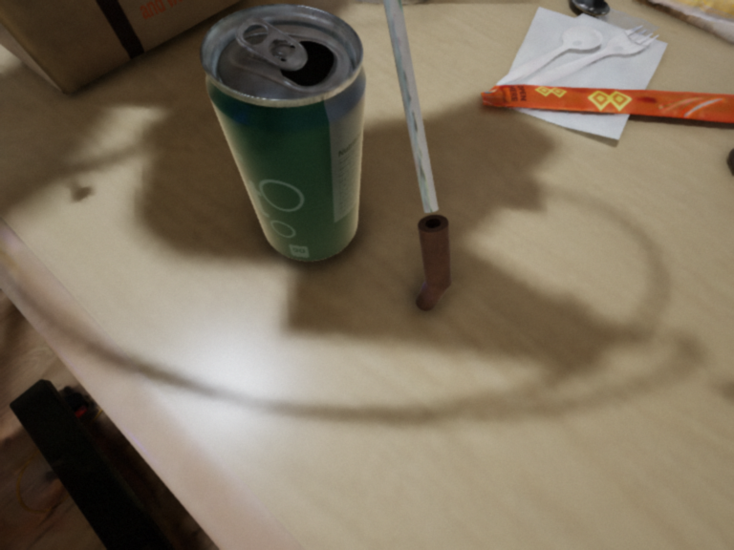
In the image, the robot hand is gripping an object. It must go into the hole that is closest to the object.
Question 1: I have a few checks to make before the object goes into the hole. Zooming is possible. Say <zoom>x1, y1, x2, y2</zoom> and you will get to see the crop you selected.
<zoom>380, 150, 490, 260</zoom>
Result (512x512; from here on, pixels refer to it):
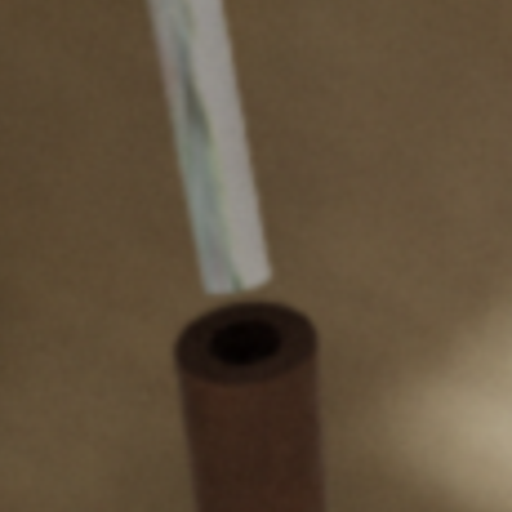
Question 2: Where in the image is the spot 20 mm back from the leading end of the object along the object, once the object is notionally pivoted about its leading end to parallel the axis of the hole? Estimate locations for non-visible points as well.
[217, 72]
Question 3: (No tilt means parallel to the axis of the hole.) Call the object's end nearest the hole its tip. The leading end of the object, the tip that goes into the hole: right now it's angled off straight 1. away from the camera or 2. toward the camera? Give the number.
2
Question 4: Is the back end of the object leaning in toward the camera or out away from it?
away
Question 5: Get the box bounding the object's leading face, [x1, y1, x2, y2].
[204, 272, 269, 294]
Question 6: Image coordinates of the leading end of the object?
[236, 283]
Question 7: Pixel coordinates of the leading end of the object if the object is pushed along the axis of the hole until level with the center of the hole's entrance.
[242, 342]
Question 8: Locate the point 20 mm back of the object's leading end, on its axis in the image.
[194, 52]
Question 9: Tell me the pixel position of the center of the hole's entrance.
[245, 342]
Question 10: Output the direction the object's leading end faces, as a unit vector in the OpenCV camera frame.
[0.25, 0.89, 0.38]
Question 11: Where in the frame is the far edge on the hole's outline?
[243, 321]
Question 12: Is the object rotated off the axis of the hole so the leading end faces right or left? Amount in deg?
right, 5°
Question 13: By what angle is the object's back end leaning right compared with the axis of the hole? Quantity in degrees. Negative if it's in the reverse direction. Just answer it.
-5
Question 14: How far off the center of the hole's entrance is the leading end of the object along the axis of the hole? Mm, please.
6.4 mm
